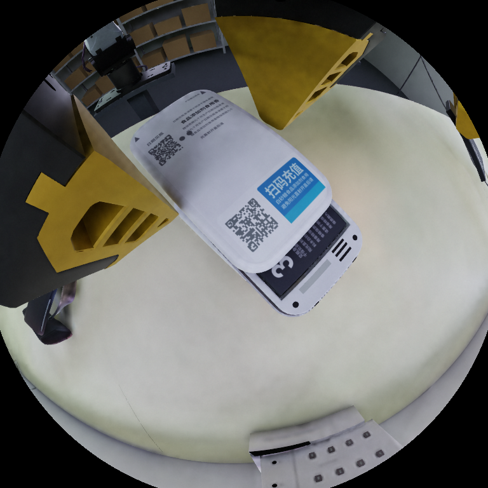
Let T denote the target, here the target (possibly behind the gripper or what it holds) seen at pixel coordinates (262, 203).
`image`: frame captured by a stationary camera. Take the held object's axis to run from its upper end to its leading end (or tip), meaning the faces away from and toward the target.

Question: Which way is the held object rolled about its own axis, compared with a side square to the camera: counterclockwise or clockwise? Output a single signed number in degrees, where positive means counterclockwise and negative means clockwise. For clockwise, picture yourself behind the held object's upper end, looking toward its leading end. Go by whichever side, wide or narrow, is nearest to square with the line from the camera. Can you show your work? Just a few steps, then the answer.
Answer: Across its leading end, its midline runs from (172,200) to (264,127)
Square to the camera, that would run from (161,170) to (282,152)
So it's rolled about 35° counterclockwise
Answer: 35
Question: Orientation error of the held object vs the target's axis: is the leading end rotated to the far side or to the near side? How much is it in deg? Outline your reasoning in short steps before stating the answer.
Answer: If it were straight, the held object would be seen about 39° from end-on
It's seen about 33° from end-on
Its upper end leans 39 - 33 = 6° to the near side, so its leading end points to the far side
Answer: far side, 6°
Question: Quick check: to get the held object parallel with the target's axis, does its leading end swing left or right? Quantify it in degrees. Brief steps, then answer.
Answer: Leading end at (221,158)
10 mm back along its center line: (219,146)
If it were straight, that would be at (217,144)
The difference has a component of 2.4 px right
At about 2.35 px/mm, that's 2.4 / 2.35 = 1.0 mm
Its upper end leans asin(1.0 / 10) = 6° that way, so its leading end points left
Answer: right, 6°
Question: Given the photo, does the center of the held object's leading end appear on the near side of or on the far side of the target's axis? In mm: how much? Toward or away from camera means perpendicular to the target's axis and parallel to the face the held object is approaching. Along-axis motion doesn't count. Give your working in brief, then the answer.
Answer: Leading end at (221,158), target at (262,203)
Gap along the axis ≈ 8.7 mm
Pushed straight on, it lands at (224,167)
Its miss has a component of 41.1 px to the far side
Scale that way ≈ 1.77 px/mm
Offset = 41.1 / 1.77 = 23.2 mm
Answer: far side, 23.2 mm
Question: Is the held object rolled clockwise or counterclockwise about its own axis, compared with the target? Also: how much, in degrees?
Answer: counterclockwise, 1°
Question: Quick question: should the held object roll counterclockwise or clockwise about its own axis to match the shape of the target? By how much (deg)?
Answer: clockwise, 1°
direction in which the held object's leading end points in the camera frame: [-0.04, 0.08, 1.00]
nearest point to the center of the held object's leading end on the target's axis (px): (263,195)
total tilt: 8°
